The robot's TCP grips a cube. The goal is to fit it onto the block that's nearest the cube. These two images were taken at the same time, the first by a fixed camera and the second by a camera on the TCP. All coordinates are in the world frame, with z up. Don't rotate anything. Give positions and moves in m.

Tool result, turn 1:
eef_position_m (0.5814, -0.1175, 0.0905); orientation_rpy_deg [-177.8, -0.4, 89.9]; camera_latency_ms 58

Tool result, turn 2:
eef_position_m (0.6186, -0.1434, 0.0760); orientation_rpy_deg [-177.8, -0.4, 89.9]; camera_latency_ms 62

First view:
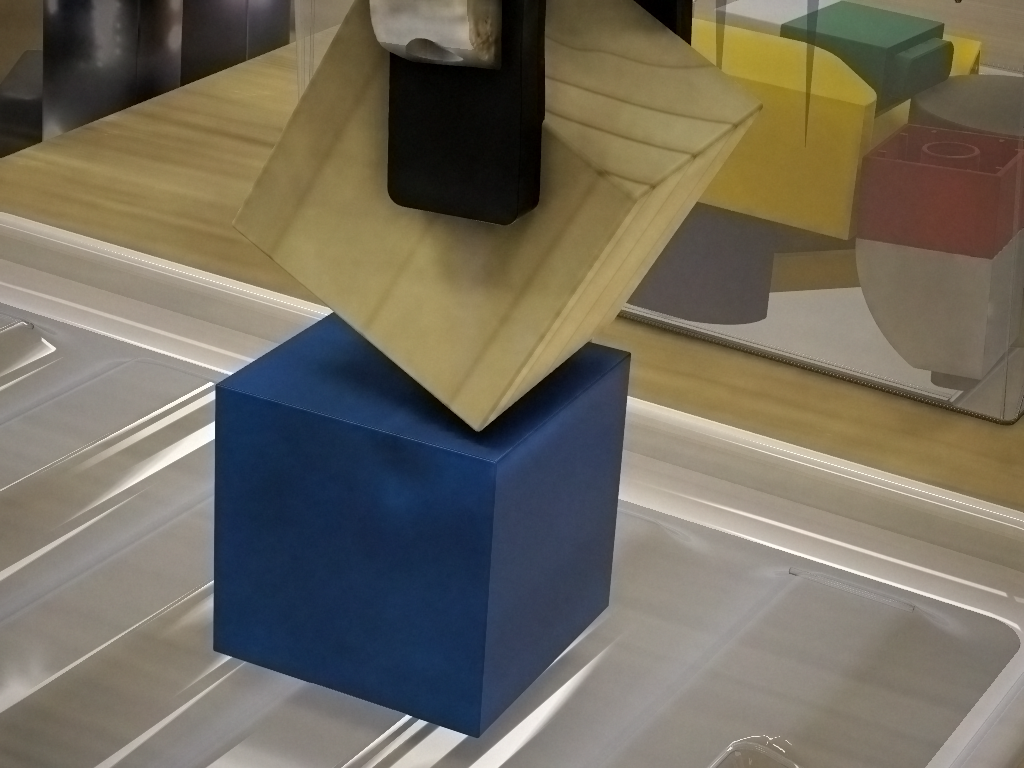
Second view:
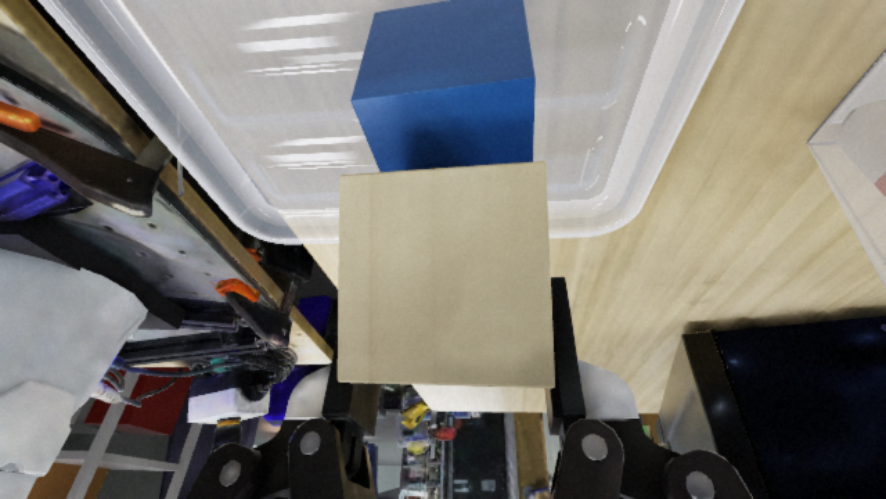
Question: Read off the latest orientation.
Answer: [-177.8, -0.4, 89.9]
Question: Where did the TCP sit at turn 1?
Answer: (0.5814, -0.1175, 0.0905)
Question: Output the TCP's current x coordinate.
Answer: 0.6186
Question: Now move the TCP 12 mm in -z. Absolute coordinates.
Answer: (0.6186, -0.1434, 0.0640)
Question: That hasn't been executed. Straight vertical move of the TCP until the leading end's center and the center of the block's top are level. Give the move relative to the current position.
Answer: (0.0000, 0.0000, -0.0159)
